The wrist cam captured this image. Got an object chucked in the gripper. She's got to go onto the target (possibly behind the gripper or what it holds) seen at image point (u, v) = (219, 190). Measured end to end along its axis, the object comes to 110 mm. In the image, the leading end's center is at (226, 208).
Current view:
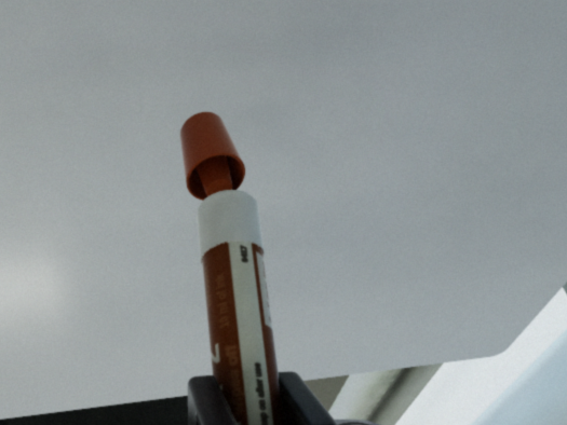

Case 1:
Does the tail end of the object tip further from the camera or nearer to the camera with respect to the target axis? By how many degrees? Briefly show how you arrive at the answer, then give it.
If it were straight, the object would be seen about 46° from end-on
It's seen about 54° from end-on
Its tail end leans 54 - 46 = 8° further from the camera, so its leading end points nearer to the camera
Final answer: further, 8°

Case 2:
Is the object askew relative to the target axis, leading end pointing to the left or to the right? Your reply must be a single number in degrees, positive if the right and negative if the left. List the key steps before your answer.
Leading end at (226, 208)
50 mm back along its center line: (244, 367)
If it were straight, that would be at (268, 349)
The difference has a component of 29.1 px to the left
At about 3.95 px/mm, that's 29.1 / 3.95 = 7.4 mm
Its tail end leans asin(7.4 / 50) = 9° that way, so its leading end points to the right
Final answer: 9

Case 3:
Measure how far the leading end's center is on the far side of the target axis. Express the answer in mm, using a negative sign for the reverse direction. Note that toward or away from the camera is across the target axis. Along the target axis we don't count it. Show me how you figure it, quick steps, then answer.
Leading end at (226, 208), target at (219, 190)
Gap along the axis ≈ 15.8 mm
Pushed straight on, it lands at (215, 171)
Its miss has a component of 19.5 px nearer to the camera
Scale that way ≈ 2.47 px/mm
Offset = 19.5 / 2.47 = 7.9 mm
Final answer: -7.9
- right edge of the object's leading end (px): (257, 201)
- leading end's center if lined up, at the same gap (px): (230, 227)
